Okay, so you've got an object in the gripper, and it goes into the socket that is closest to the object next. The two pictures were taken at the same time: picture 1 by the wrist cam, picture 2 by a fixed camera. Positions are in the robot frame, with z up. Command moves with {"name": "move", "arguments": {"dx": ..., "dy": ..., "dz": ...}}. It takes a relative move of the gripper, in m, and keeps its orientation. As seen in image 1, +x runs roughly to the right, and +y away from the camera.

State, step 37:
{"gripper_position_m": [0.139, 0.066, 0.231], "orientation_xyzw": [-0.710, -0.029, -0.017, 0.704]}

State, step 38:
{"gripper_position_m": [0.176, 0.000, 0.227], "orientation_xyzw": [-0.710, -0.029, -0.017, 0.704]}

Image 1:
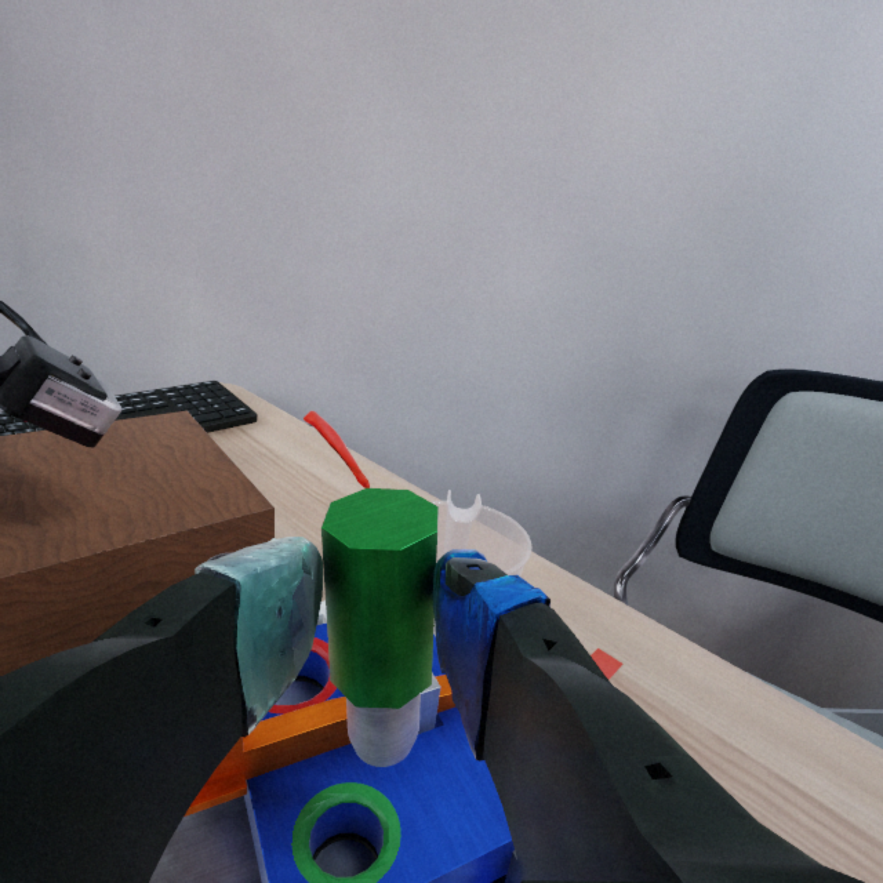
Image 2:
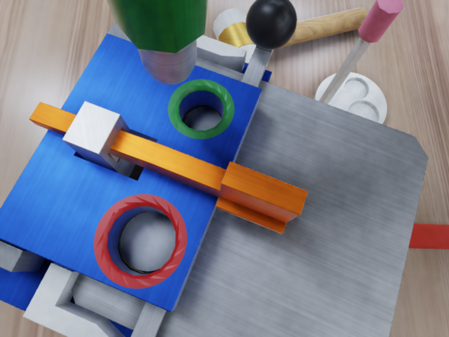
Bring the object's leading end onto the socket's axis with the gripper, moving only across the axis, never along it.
{"name": "move", "arguments": {"dx": -0.007, "dy": -0.006, "dz": 0.000}}
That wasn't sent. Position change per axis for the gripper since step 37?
[0.037, -0.066, -0.004]
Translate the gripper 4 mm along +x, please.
{"name": "move", "arguments": {"dx": 0.004, "dy": 0.000, "dz": 0.000}}
